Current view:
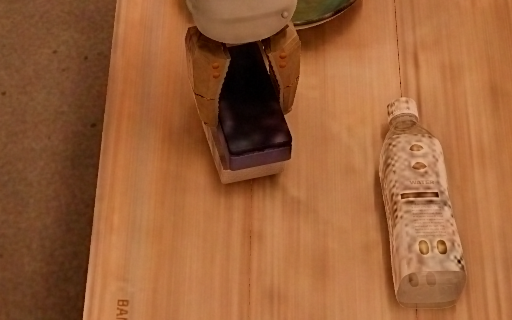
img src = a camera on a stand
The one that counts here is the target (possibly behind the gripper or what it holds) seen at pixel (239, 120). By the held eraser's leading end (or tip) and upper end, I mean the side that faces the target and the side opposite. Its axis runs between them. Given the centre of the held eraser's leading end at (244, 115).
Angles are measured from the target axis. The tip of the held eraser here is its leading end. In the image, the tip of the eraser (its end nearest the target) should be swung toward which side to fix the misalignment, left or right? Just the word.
left

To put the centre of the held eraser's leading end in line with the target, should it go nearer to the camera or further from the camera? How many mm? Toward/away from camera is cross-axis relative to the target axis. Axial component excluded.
Further, 3 mm

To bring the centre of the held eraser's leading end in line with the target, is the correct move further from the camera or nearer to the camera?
Further

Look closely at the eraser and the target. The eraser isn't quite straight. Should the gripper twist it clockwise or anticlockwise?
anticlockwise

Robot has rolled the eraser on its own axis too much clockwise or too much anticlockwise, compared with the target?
clockwise

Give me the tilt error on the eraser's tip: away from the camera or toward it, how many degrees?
Toward the camera, 3°

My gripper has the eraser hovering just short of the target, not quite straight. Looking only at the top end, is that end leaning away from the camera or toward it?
Away from the camera.
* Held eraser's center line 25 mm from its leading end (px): (244, 98)
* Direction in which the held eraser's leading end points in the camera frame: [-0.02, 0.62, 0.78]
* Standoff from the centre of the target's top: 13 mm
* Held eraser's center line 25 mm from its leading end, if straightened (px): (245, 99)
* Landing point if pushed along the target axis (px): (243, 123)
